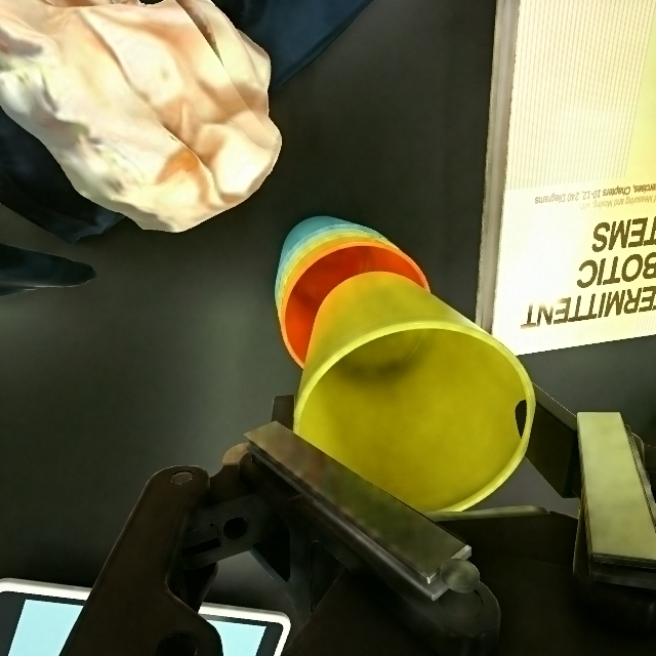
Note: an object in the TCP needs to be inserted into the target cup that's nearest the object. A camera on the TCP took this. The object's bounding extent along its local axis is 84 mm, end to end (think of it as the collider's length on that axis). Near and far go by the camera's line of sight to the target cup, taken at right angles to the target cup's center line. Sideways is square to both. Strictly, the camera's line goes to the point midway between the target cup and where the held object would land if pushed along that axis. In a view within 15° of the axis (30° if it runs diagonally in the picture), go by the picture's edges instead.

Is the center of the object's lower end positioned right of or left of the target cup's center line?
Right
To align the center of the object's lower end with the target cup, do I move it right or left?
Left
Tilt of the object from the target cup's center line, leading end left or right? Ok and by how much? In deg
Right, 5 degrees
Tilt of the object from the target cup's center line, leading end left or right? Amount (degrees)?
Right, 5 degrees
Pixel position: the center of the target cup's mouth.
(358, 317)
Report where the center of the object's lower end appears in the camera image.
(373, 325)
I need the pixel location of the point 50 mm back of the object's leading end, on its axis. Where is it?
(393, 379)
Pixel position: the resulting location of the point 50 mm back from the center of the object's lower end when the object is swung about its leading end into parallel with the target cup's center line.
(407, 378)
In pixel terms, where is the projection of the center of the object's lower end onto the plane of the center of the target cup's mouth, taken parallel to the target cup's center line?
(366, 314)
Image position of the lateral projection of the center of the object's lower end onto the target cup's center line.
(364, 328)
